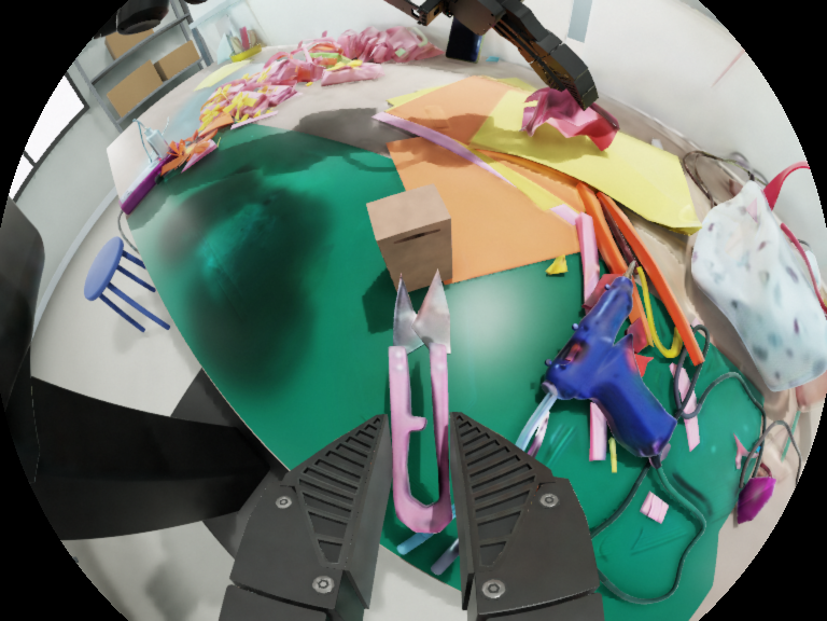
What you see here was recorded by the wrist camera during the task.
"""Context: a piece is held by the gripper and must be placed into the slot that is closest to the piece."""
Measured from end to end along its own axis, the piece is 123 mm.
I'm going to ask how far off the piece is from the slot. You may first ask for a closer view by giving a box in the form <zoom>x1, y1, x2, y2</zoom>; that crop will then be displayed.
<zoom>340, 180, 610, 450</zoom>
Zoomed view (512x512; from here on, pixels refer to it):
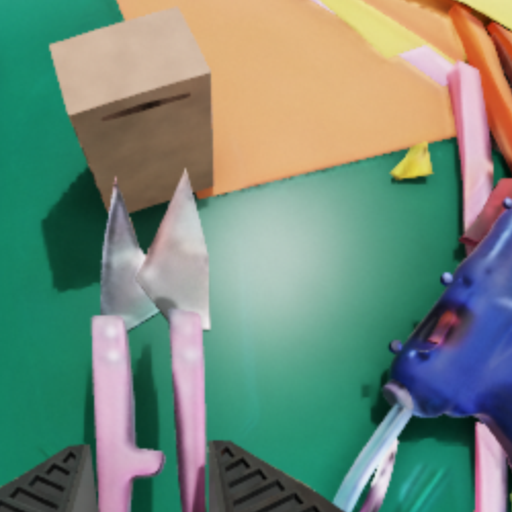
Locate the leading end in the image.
[150, 173]
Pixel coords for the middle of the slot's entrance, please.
[146, 106]
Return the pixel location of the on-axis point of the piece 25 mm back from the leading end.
[153, 252]
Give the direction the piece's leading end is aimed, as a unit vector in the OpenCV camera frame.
[-0.02, -0.87, 0.50]
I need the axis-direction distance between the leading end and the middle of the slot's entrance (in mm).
24.4
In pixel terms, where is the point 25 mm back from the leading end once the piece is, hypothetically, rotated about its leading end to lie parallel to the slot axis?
[178, 253]
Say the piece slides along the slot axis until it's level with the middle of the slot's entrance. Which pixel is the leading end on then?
[127, 107]
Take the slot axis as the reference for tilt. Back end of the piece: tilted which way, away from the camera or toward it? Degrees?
Toward the camera, 8°
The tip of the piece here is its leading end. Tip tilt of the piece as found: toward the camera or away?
As found, the tip is tilted 8° away from the camera.
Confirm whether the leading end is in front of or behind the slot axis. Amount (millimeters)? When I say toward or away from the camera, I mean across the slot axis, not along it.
2.6 mm in front
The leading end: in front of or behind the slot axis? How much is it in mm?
2.6 mm in front
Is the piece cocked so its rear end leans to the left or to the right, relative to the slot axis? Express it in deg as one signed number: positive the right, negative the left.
-13
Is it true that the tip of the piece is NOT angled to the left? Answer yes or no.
yes
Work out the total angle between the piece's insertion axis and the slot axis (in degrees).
15
